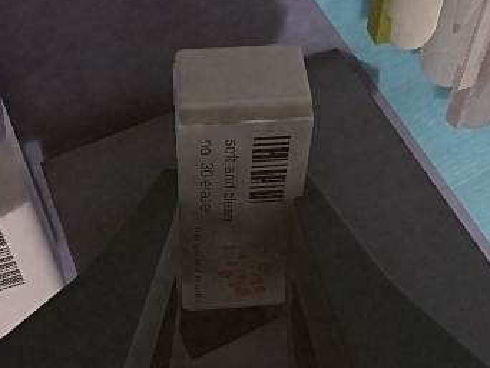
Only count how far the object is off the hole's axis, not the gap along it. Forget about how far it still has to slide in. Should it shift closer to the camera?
Yes

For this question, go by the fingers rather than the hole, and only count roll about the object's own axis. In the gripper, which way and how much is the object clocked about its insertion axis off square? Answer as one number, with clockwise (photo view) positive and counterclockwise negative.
-6.4°

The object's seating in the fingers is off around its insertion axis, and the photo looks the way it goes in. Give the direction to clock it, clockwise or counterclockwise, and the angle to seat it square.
clockwise, 6.4°

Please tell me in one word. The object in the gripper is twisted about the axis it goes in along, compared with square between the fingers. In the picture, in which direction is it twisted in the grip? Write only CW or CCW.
CCW

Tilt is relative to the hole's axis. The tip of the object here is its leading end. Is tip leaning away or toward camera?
toward

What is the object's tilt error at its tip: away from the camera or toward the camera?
The tip is off by 5.4° toward the camera.

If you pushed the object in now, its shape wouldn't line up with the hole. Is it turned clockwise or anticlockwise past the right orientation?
It's turned clockwise past it.
